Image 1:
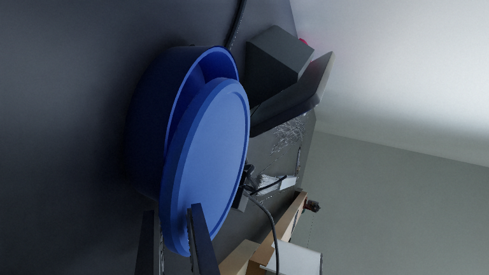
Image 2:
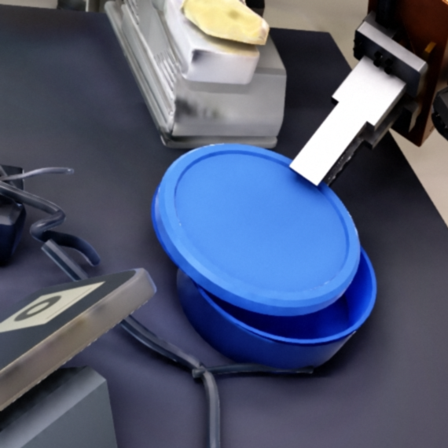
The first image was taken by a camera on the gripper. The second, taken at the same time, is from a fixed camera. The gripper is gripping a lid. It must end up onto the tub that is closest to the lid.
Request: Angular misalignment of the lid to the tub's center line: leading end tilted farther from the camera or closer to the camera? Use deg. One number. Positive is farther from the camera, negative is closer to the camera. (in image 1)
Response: 0
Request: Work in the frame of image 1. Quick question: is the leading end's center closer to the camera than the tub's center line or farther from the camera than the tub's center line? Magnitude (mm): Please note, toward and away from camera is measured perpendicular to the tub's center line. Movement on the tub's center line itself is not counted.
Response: farther, 6 mm
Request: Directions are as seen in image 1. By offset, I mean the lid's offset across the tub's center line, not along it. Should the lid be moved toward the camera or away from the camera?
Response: toward the camera
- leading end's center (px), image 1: (207, 163)
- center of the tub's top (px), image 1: (210, 130)
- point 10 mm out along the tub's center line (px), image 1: (226, 134)
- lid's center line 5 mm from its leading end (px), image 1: (215, 165)
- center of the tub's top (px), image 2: (282, 262)
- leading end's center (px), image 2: (258, 230)
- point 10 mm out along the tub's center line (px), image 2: (289, 247)
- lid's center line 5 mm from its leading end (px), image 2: (261, 222)
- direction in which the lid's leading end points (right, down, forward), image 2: [-0.40, 0.67, 0.63]
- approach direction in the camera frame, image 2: [-0.39, 0.67, 0.63]
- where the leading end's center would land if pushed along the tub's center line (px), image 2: (257, 231)
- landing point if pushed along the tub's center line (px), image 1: (206, 163)
